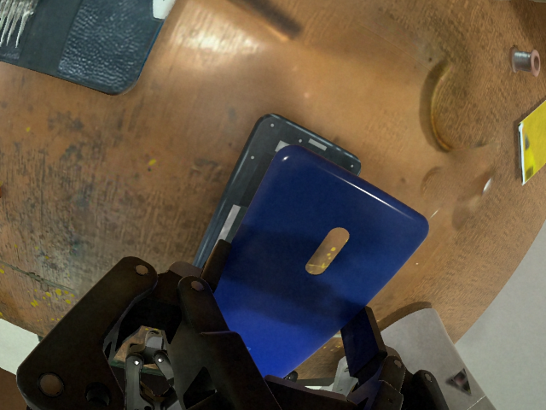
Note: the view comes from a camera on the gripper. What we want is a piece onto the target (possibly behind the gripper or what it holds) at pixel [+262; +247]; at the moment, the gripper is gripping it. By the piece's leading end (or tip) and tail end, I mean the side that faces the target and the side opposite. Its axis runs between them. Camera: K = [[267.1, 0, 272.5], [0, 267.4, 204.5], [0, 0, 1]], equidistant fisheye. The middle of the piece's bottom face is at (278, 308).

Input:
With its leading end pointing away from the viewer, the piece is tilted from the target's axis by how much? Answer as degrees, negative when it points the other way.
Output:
7
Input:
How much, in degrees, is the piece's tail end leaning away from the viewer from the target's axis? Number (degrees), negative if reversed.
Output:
-7
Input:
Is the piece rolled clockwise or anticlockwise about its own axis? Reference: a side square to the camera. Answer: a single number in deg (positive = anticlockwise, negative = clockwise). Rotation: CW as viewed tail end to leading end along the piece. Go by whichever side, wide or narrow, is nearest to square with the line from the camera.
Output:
-21
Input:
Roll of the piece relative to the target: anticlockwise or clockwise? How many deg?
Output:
anticlockwise, 1 deg
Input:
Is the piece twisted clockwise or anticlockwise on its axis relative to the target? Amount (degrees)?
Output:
anticlockwise, 1 deg
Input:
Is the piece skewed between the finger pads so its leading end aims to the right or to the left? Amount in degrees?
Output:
Hard to tell from this view: somewhere between 6 deg left and 22 deg right. I'd look again from closer, or from another side.
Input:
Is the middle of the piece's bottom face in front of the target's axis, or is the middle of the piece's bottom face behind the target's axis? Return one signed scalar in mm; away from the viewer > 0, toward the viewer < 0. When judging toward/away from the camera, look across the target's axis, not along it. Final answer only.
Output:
3.2
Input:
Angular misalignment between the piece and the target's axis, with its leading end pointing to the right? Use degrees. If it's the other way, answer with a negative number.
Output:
19
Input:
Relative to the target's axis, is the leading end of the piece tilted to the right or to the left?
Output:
right
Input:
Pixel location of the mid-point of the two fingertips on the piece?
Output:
(291, 281)
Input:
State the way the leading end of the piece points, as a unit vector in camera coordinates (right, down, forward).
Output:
[0.12, -0.43, 0.89]
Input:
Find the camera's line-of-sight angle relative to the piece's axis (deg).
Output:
48 deg
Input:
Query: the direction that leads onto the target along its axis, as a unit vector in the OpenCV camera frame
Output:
[-0.23, -0.45, 0.86]
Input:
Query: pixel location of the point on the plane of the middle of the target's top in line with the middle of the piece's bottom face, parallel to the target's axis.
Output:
(259, 252)
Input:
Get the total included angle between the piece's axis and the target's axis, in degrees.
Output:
20 deg
